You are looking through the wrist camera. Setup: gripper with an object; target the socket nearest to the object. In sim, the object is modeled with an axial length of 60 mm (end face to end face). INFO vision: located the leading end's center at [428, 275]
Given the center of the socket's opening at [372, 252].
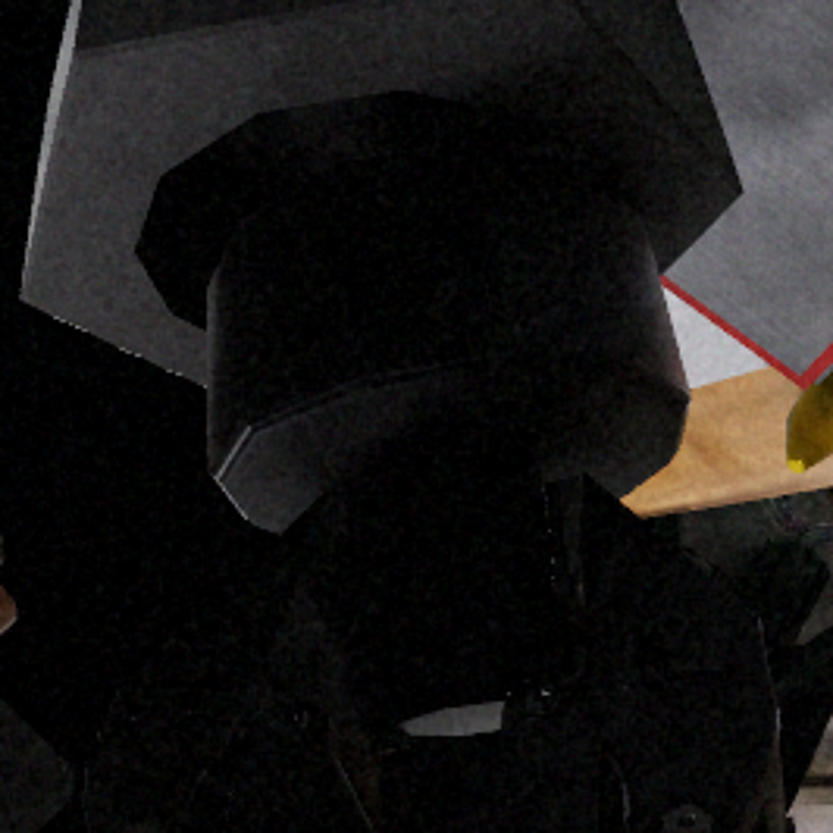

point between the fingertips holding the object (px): [479, 572]
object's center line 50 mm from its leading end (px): [478, 635]
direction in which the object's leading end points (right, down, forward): [-0.12, -0.79, 0.60]
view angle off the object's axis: 57.0°
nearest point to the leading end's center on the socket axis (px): [373, 265]
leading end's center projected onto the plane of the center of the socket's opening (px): [427, 262]
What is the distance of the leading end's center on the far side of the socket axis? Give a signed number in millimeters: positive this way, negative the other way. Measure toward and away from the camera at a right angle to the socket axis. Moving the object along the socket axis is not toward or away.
4
